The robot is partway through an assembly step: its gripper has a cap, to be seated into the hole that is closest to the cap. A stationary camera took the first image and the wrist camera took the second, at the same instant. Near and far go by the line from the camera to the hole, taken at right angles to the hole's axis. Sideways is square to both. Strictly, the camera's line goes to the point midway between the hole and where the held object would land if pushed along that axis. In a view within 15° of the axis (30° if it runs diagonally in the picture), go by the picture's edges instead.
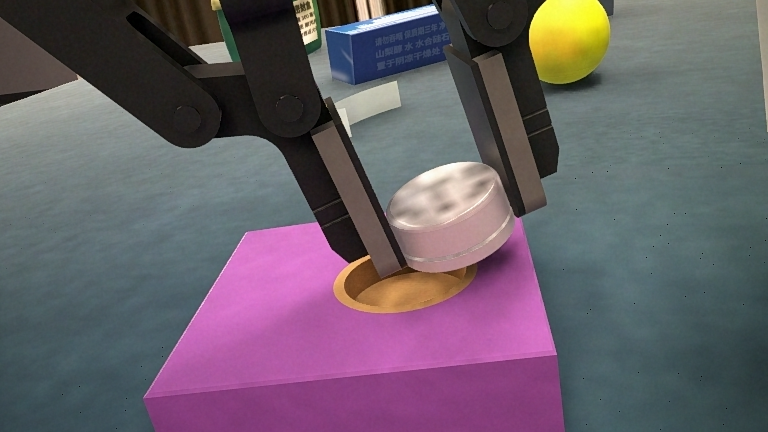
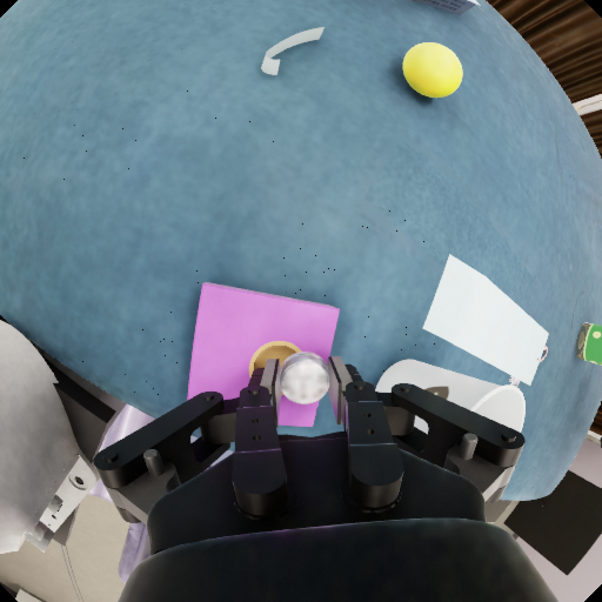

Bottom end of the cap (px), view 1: [457, 235]
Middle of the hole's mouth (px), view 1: [404, 274]
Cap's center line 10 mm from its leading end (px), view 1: [443, 199]
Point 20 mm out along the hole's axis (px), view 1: [389, 196]
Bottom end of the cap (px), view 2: [304, 373]
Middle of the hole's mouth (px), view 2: [278, 369]
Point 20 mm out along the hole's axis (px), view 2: [284, 381]
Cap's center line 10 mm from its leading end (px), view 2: [304, 382]
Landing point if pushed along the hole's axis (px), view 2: [301, 369]
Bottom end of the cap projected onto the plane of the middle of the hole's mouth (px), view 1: [461, 264]
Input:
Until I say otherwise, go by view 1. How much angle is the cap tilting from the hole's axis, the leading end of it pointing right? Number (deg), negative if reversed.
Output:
11
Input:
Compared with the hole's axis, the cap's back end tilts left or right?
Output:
Left
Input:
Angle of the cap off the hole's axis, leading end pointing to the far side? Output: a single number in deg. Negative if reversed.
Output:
7
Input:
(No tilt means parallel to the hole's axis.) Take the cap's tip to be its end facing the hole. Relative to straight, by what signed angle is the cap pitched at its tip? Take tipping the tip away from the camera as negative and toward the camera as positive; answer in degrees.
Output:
-7°
